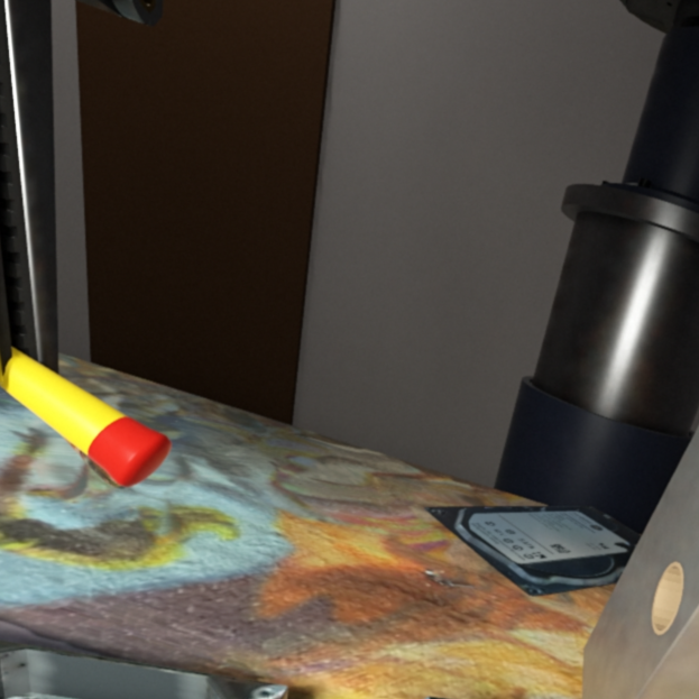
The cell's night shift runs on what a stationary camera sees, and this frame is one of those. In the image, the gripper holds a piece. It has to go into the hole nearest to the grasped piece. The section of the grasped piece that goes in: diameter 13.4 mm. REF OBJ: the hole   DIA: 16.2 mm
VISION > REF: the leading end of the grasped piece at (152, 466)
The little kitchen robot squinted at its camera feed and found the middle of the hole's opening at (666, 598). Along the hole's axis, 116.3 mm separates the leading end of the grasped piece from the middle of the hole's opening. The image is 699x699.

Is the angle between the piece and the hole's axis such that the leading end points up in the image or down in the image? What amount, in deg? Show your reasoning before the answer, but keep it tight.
Leading end at (152, 466)
20 mm back along its center line: (54, 398)
If it were straight, that would be at (44, 438)
The difference has a component of 41.2 px up in the image
At about 5.02 px/mm, that's 41.2 / 5.02 = 8.2 mm
Its rear end leans asin(8.2 / 20) = 24° that way, so its leading end points down in the image
So: down, 24 degrees

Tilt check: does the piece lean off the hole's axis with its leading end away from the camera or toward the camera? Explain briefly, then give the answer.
If it were straight, the piece would be seen about 117° from end-on
It's seen about 105° from end-on
Its rear end leans 117 - 105 = 12° toward the camera, so its leading end points away from the camera
So: away
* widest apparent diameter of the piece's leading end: 66 px
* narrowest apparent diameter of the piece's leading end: 19 px
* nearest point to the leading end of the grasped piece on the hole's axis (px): (153, 465)
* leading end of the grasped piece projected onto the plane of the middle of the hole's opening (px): (667, 599)
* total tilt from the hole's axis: 26 degrees
